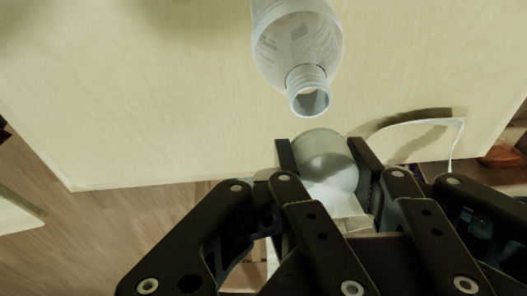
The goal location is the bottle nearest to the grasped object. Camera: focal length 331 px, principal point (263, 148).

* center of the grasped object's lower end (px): (317, 154)
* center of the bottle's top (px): (310, 102)
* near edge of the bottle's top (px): (307, 86)
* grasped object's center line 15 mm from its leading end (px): (323, 171)
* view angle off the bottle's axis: 43°
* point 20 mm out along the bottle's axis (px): (316, 126)
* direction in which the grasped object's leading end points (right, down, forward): [-0.05, -0.52, 0.85]
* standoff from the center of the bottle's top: 39.4 mm
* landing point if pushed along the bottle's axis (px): (305, 104)
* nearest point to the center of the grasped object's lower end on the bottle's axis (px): (322, 153)
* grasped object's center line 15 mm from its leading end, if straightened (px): (322, 178)
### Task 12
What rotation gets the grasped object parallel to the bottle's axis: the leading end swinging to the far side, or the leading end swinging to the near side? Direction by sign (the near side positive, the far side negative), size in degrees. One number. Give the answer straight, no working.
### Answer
17
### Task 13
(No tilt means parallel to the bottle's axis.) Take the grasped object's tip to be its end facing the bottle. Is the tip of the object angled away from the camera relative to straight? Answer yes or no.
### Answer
yes
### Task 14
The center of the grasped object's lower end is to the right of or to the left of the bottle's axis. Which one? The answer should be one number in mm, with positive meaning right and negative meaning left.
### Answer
-3.0
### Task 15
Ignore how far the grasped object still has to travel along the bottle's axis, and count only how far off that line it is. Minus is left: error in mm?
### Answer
-3.0 mm
